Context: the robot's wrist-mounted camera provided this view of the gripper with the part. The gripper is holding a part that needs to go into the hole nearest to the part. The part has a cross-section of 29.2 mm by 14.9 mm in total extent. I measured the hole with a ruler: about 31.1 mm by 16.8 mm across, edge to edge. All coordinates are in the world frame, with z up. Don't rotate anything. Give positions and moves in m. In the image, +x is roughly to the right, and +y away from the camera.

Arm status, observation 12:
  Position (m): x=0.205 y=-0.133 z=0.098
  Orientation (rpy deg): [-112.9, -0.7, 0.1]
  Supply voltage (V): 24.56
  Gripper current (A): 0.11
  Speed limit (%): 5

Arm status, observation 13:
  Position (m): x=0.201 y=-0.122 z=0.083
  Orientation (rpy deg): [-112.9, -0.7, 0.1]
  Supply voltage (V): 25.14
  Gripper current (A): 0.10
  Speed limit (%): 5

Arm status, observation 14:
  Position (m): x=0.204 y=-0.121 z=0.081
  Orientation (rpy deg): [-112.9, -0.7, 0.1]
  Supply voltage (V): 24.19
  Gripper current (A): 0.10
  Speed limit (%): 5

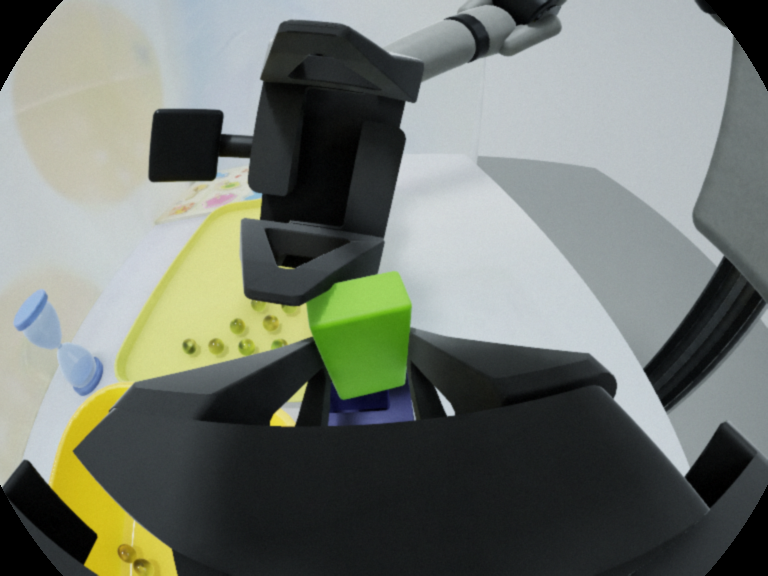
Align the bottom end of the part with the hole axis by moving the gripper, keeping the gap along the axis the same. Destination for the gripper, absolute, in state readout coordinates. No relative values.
x=0.197 y=-0.124 z=0.081

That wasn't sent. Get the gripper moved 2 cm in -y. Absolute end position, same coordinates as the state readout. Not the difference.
x=0.204 y=-0.141 z=0.081

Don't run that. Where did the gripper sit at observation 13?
x=0.201 y=-0.122 z=0.083
